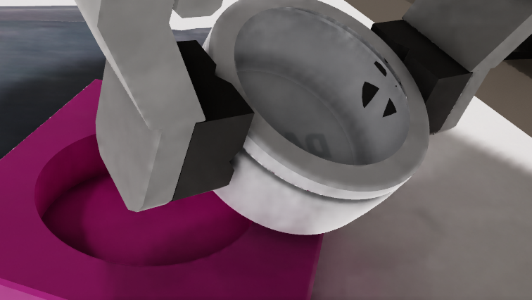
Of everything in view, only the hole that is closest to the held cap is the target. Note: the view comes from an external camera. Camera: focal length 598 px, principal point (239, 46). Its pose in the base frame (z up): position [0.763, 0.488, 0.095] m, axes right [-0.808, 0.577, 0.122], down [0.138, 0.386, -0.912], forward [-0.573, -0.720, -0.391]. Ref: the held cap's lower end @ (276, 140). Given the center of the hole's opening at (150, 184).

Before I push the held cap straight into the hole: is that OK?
No. Tilt the held cap's back end 16° left and 22° to the far side, pivoting on its bottom. Shift the held cap 23 mm left and 1 mm to the far side. Then slide it straight in.
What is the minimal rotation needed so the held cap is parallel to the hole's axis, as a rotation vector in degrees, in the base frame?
[27, 1, 0]
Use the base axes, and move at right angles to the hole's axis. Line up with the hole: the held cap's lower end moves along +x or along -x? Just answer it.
+x
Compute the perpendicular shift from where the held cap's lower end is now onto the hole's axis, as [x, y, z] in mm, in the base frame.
[17.3, -14.6, 0.0]
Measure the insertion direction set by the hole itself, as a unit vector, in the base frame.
[0.00, 0.00, -1.00]
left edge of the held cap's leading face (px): (180, 111)
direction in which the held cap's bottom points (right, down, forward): [-0.38, 0.64, 0.67]
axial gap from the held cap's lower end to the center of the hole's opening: 14 mm
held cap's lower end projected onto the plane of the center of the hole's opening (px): (265, 202)
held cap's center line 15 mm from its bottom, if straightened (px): (288, 67)
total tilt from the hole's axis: 27°
